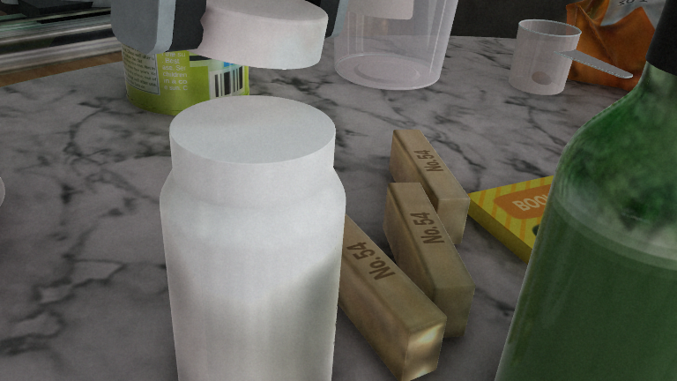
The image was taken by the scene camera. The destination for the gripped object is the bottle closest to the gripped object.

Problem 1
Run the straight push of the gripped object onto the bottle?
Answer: Not yet. Tilt the gripped object's rear end 9 degrees to the left and 2 degrees toward the viewer, pivoting on its lower end. Shift the gripped object 2.9 mm to the right and 36.0 mm toward the viewer. Then slide it straight on.
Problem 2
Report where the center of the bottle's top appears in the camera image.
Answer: [253, 125]
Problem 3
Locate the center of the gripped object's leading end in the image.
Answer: [241, 42]
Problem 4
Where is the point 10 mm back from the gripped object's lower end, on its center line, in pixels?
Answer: [246, 7]
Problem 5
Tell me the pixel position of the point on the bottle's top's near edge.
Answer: [255, 164]
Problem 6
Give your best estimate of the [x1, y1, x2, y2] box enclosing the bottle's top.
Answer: [168, 94, 334, 164]
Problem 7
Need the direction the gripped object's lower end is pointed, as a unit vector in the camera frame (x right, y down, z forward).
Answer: [-0.21, 0.87, 0.44]
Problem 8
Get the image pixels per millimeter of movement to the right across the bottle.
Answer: 4.0
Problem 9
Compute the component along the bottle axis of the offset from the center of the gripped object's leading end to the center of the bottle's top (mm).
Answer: 10.2 mm
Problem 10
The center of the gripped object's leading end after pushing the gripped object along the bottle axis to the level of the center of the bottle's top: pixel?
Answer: [242, 75]
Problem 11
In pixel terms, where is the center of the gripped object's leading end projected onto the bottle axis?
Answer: [253, 86]
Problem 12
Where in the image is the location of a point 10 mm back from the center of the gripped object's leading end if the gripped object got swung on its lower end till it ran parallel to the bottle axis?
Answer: [240, 7]
